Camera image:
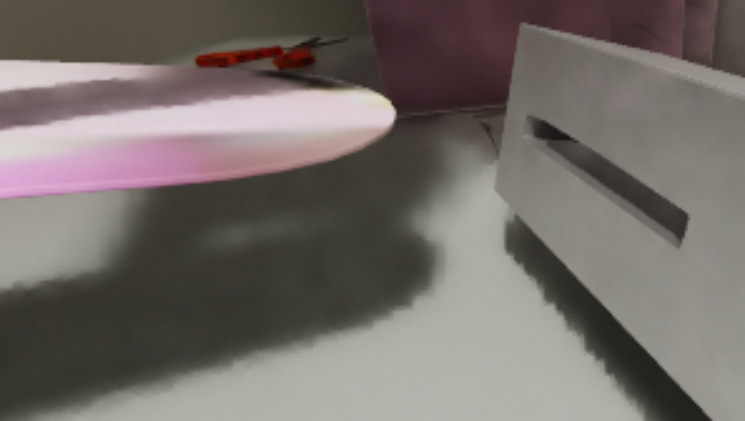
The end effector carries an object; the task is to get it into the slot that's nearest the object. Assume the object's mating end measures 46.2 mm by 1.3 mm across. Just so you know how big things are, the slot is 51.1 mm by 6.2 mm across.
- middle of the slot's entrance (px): [586, 164]
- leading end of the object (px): [392, 106]
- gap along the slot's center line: 27 mm
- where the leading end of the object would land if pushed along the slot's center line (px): [540, 120]
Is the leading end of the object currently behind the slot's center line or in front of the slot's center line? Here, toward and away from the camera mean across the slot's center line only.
behind
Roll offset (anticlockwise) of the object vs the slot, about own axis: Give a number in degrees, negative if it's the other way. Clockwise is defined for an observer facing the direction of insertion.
-2
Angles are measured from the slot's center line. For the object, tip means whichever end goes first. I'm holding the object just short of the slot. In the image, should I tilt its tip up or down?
Down
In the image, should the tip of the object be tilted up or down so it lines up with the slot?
down
